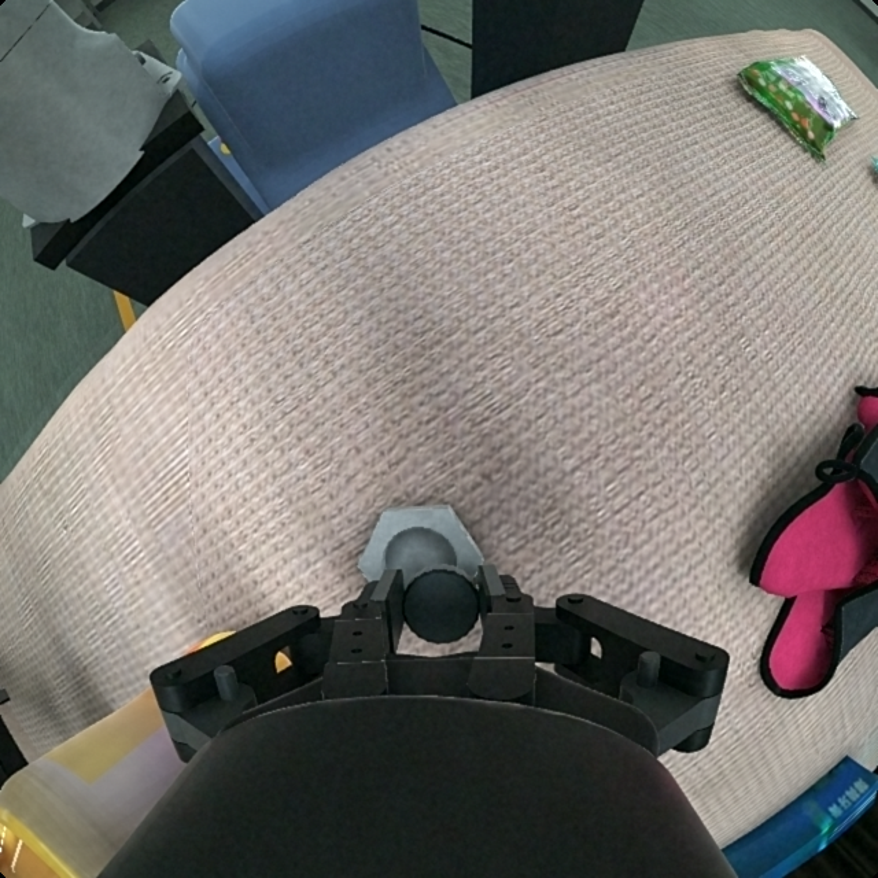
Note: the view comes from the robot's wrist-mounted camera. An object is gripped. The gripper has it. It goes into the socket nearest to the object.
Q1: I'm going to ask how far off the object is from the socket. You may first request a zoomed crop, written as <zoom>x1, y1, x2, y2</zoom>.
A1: <zoom>310, 470, 540, 700</zoom>
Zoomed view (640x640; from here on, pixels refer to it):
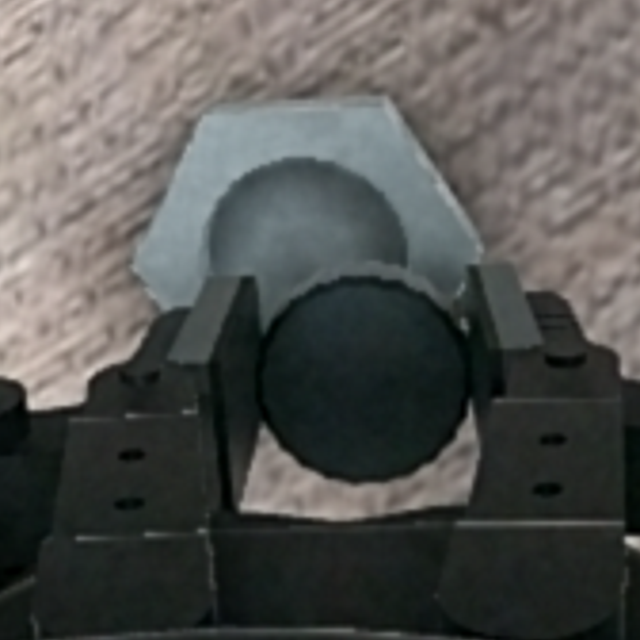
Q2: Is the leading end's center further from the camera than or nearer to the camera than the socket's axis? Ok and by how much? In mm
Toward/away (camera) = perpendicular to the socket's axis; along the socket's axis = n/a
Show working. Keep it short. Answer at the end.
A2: Leading end at [366, 362], socket at [303, 261]
Gap along the axis ≈ 16.8 mm
Pushed straight in, it lands at [370, 329]
Its miss has a component of 51.7 px further from the camera
Scale that way ≈ 5.79 px/mm
Offset = 51.7 / 5.79 = 8.9 mm
=> 8.9 mm further
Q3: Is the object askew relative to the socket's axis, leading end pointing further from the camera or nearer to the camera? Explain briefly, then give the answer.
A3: Leading end at [366, 362]
10 mm back along its center line: [364, 376]
If it were straight, that would be at [363, 384]
The difference has a component of 7.7 px nearer to the camera
At about 6.47 px/mm, that's 7.7 / 6.47 = 1.2 mm
Its rear end leans asin(1.2 / 10) = 7° that way, so its leading end points further from the camera
=> Further
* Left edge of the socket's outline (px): [201, 236]
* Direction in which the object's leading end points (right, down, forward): [0.03, 0.17, 0.99]
